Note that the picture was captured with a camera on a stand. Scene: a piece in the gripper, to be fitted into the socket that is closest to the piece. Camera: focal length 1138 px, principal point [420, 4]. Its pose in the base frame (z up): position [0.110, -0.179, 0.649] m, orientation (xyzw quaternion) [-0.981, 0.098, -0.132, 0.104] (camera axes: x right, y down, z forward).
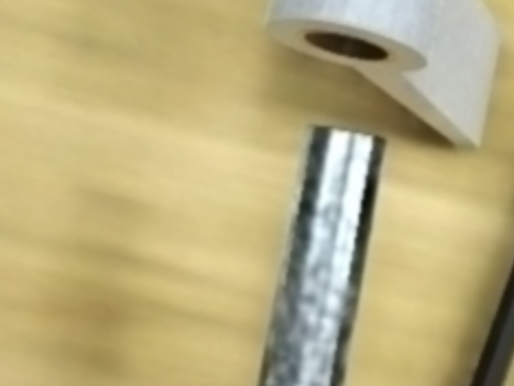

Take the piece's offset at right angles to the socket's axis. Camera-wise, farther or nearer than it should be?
Nearer
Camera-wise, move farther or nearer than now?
Farther
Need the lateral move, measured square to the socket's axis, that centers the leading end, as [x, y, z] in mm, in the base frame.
[-2.0, 0.9, -2.4]
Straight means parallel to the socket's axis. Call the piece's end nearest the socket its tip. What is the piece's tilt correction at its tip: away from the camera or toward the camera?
The tip needs 6° away from the camera.
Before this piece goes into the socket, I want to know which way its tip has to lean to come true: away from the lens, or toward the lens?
Away from the lens
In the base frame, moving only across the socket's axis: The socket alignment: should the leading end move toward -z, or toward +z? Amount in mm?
-z, 2.4 mm
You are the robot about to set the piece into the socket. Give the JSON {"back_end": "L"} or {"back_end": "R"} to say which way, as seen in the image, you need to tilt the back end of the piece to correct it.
{"back_end": "L"}
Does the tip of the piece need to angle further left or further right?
Further right
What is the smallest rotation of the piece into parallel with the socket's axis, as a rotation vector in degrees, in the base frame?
[-5, 2, -4]
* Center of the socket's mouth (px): [346, 46]
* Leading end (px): [347, 131]
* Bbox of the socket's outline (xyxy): [304, 32, 388, 60]
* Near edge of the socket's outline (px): [348, 36]
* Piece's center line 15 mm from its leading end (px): [324, 255]
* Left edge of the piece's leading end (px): [306, 124]
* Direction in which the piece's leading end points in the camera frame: [0.17, -0.97, 0.17]
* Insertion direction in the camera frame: [0.21, -0.94, 0.28]
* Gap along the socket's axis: 10.9 mm
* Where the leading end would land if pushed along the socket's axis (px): [366, 47]
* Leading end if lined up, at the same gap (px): [326, 130]
